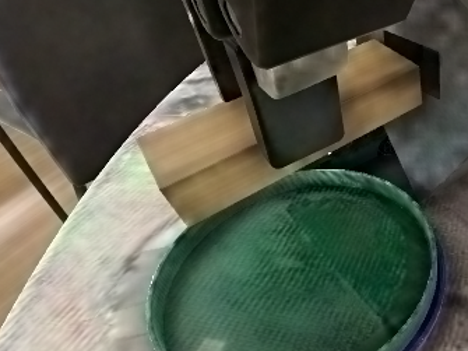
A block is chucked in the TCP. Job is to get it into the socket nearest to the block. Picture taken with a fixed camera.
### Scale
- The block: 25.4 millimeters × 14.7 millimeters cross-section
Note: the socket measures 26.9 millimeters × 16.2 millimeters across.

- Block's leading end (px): (398, 70)
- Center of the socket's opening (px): (411, 64)
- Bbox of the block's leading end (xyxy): [374, 37, 423, 104]
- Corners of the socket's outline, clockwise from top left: (383, 29), (439, 52), (440, 100), (387, 74)
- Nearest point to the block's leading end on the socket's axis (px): (407, 65)
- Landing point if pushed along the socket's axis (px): (401, 69)

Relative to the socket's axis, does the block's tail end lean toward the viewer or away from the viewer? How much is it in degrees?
Away, 6 degrees

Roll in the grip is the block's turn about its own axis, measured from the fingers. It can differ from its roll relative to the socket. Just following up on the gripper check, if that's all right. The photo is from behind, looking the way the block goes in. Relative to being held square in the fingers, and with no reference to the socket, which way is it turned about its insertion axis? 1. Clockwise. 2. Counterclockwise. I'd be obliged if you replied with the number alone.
2

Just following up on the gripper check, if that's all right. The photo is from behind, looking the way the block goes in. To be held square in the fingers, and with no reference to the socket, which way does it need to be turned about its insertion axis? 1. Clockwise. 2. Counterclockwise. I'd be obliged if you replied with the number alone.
1

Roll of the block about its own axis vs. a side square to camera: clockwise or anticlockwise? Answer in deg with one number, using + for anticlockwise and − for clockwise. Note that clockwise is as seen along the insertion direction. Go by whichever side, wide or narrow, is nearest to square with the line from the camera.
-35

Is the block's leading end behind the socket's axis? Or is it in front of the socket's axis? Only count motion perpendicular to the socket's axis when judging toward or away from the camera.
Behind

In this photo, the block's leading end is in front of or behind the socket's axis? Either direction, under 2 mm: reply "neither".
Behind

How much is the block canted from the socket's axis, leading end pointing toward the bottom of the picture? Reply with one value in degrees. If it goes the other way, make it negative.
-2

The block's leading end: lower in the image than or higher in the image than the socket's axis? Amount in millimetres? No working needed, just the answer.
0 mm

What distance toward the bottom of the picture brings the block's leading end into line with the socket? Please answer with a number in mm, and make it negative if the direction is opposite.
0
